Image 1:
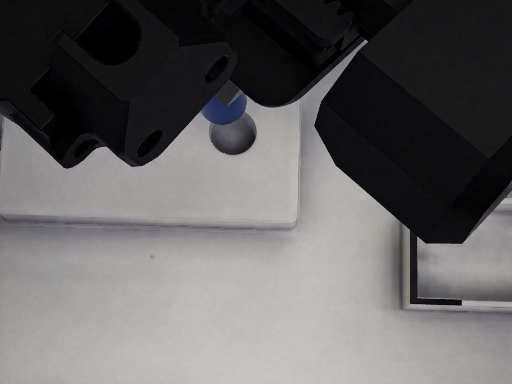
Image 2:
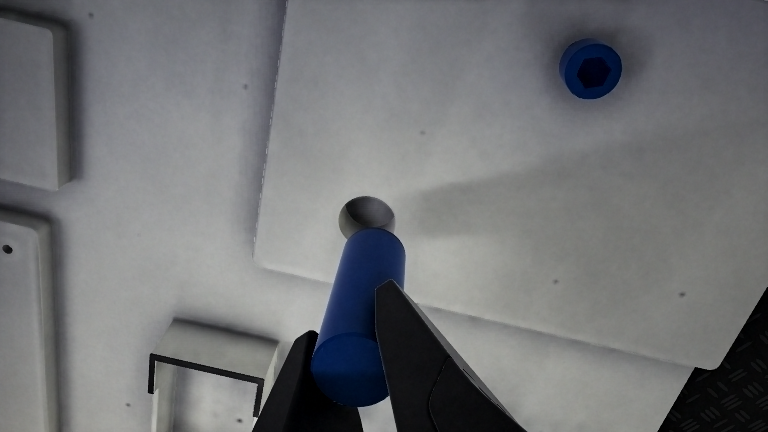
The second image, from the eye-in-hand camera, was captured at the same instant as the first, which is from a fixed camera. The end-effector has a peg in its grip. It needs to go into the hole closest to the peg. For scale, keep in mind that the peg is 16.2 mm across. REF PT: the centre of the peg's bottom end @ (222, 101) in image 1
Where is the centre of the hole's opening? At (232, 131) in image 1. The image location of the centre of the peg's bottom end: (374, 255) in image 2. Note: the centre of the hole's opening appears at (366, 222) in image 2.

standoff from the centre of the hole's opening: 24 mm
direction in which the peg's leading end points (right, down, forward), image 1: [0.07, 0.21, 0.97]
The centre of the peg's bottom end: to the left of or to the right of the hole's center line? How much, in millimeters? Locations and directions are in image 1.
3 mm left
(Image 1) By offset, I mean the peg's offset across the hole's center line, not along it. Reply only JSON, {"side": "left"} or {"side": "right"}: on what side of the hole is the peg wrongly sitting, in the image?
{"side": "left"}
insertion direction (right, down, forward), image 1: [-0.02, 0.20, 0.98]
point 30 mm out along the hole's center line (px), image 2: (353, 276)
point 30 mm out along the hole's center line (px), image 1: (232, 107)
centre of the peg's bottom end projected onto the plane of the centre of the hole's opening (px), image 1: (223, 120)
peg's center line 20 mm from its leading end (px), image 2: (367, 293)
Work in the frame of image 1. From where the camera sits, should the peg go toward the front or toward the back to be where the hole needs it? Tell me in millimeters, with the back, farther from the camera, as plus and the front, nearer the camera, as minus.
-4 mm
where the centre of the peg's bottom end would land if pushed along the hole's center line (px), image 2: (382, 216)
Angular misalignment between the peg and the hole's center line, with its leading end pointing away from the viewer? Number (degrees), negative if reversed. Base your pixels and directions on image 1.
-0.8
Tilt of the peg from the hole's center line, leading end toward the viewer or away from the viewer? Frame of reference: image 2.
away
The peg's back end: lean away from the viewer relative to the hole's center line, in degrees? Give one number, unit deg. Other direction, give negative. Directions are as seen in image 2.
-4.7
